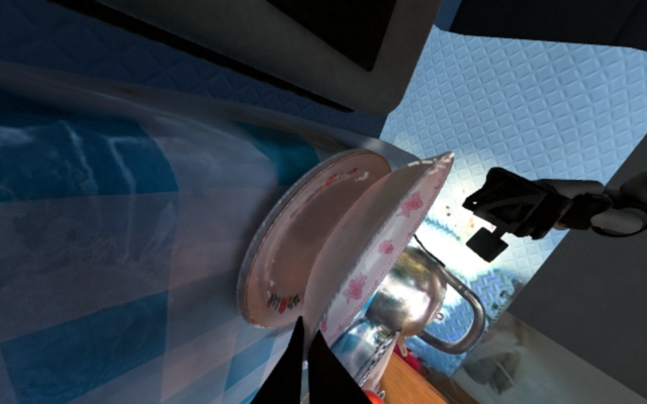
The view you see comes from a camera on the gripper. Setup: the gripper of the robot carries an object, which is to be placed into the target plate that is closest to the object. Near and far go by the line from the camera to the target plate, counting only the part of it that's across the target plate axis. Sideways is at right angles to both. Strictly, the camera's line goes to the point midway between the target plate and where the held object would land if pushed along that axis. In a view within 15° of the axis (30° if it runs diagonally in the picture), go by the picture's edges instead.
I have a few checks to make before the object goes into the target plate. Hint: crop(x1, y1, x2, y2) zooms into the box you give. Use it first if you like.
crop(130, 10, 490, 370)
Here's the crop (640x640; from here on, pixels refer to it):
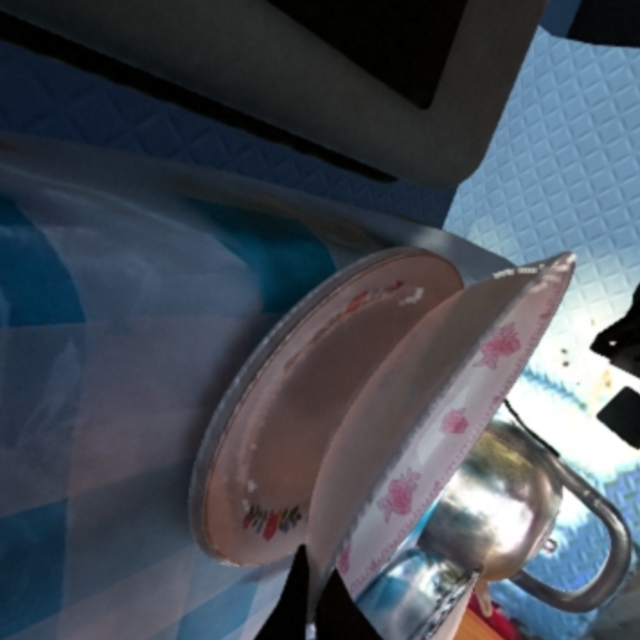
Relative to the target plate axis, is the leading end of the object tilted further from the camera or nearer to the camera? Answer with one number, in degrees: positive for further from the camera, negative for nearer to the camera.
-7
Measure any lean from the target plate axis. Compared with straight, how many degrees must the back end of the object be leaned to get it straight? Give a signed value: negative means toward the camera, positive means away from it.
-7°
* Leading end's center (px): (394, 399)
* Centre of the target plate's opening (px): (360, 423)
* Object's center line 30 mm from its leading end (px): (448, 438)
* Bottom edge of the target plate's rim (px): (262, 560)
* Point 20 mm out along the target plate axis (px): (391, 447)
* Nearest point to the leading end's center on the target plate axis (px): (375, 435)
